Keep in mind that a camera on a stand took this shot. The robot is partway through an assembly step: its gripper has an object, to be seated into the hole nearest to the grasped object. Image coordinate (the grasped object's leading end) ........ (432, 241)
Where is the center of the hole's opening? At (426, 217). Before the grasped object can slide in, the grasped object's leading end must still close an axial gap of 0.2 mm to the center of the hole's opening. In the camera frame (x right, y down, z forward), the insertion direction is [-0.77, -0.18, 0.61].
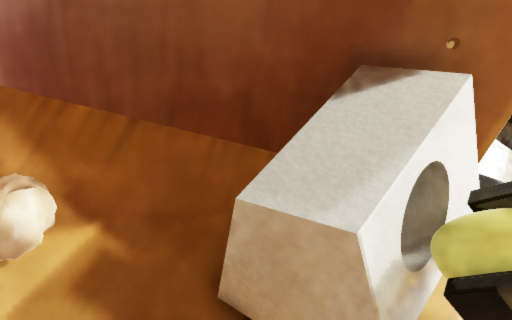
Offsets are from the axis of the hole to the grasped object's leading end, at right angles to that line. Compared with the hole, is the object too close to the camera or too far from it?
Too far
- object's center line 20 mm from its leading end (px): (490, 257)
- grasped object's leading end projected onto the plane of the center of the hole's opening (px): (431, 241)
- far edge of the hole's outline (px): (445, 222)
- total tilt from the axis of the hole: 1°
